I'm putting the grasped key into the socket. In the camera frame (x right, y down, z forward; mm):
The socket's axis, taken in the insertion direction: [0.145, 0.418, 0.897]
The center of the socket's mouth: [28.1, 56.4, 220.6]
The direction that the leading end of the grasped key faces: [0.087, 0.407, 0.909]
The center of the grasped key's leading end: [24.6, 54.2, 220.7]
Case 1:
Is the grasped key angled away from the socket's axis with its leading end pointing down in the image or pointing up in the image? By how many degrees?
1 deg up
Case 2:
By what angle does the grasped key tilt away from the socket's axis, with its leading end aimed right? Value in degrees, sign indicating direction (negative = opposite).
-3
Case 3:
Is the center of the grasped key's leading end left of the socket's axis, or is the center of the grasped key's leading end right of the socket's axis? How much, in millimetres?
3.3 mm left
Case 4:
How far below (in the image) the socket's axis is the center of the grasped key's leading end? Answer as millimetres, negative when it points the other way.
-2.0
